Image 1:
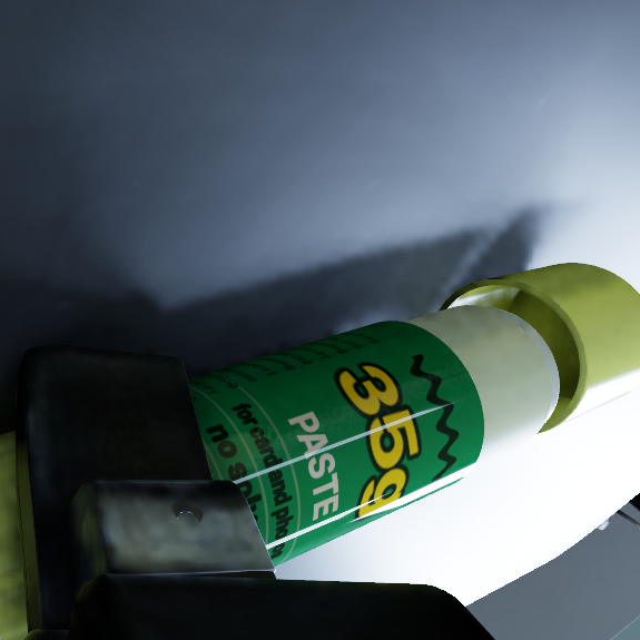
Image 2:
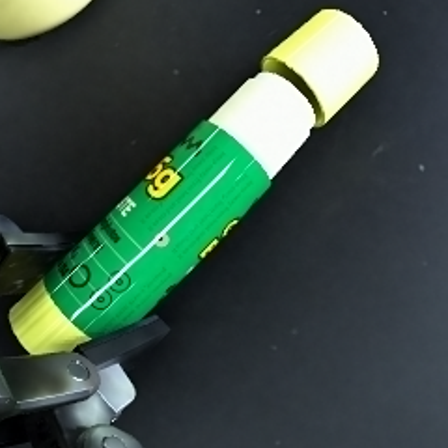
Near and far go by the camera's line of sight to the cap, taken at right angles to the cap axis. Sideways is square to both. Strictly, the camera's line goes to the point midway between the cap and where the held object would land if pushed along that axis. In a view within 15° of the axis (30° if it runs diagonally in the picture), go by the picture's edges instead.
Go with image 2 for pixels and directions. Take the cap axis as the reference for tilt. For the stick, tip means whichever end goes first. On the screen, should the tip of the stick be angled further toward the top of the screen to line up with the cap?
No
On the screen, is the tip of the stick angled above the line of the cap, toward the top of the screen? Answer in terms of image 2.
Yes
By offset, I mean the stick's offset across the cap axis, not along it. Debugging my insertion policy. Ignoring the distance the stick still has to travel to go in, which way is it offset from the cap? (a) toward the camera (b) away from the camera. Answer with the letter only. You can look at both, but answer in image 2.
a
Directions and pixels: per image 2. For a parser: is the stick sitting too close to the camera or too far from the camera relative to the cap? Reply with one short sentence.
It is too close to the camera.
